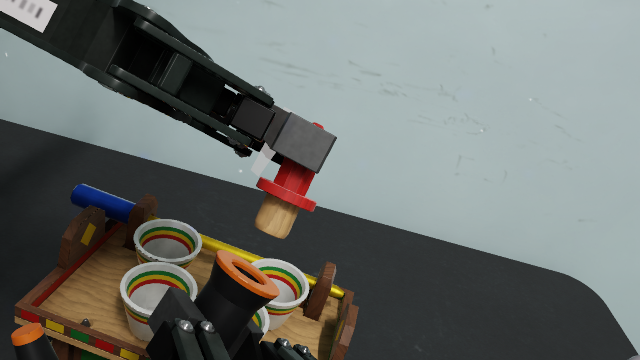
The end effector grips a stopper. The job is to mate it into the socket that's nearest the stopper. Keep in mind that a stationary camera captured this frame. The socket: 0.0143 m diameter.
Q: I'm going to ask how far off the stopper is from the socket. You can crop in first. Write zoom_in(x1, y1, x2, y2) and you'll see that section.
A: zoom_in(200, 120, 370, 290)
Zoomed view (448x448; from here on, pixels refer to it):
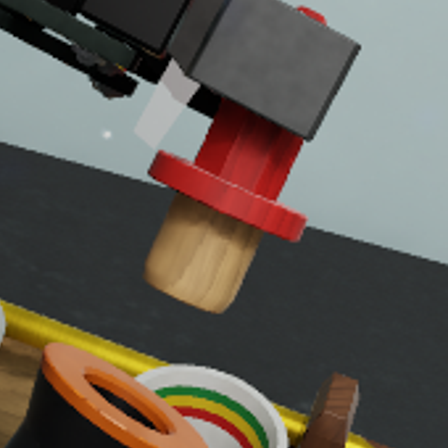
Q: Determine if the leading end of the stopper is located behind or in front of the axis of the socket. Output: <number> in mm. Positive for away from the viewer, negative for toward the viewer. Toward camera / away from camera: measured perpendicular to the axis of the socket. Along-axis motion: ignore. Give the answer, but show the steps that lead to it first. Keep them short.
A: Leading end at (182, 296), socket at (129, 400)
Gap along the axis ≈ 15.0 mm
Pushed straight in, it lands at (122, 381)
Its miss has a component of 12.5 px away from the viewer
Scale that way ≈ 1.58 px/mm
Offset = 12.5 / 1.58 = 7.9 mm
So: 7.9
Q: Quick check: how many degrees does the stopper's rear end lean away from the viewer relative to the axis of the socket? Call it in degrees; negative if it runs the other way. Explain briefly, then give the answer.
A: If it were straight, the stopper would be seen about 82° from end-on
It's seen about 83° from end-on
Its rear end leans 83 - 82 = 1° away from the viewer, so its leading end points toward the viewer
So: 1
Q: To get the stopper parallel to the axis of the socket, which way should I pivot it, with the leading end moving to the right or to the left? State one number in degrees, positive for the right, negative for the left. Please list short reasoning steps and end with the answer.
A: Leading end at (182, 296)
30 mm back along its center line: (268, 107)
If it were straight, that would be at (300, 126)
The difference has a component of 37.1 px to the left
At about 6.91 px/mm, that's 37.1 / 6.91 = 5.4 mm
Its rear end leans asin(5.4 / 30) = 10° that way, so its leading end points to the right
So: -10
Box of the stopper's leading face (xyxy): [139, 276, 224, 315]
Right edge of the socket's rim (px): (173, 431)
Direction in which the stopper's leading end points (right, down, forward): [-0.42, 0.91, -0.01]
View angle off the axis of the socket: 77 degrees
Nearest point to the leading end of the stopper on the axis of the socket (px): (190, 312)
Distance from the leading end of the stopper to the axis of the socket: 8.3 mm
